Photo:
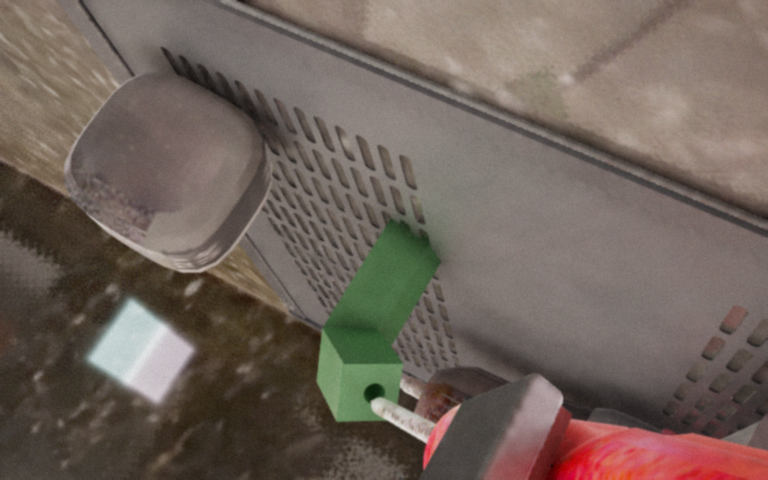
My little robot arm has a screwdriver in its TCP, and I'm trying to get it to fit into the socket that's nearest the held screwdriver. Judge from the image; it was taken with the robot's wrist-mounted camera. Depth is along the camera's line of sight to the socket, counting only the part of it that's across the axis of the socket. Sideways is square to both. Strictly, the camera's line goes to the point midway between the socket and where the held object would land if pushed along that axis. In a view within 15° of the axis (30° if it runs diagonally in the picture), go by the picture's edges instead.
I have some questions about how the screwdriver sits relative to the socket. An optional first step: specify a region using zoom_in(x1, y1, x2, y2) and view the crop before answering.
zoom_in(340, 360, 460, 480)
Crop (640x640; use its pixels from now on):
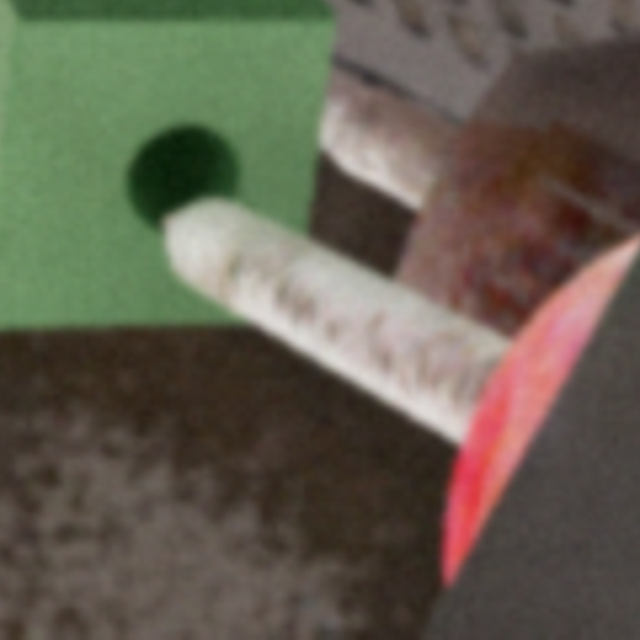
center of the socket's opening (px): (183, 179)
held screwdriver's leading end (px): (174, 223)
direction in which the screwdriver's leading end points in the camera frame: [-0.24, 0.06, 0.97]
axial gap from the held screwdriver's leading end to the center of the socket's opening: 2.0 mm
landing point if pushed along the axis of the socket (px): (164, 207)
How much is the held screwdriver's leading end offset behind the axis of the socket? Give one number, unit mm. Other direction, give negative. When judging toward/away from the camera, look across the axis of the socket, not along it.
0.8
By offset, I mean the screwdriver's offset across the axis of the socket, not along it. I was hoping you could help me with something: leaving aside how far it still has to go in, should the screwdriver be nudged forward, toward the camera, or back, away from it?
forward
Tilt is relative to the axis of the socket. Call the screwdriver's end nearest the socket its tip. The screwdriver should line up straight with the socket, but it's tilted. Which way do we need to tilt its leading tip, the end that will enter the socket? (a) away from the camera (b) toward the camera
b
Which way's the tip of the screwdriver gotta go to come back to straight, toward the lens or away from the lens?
Toward
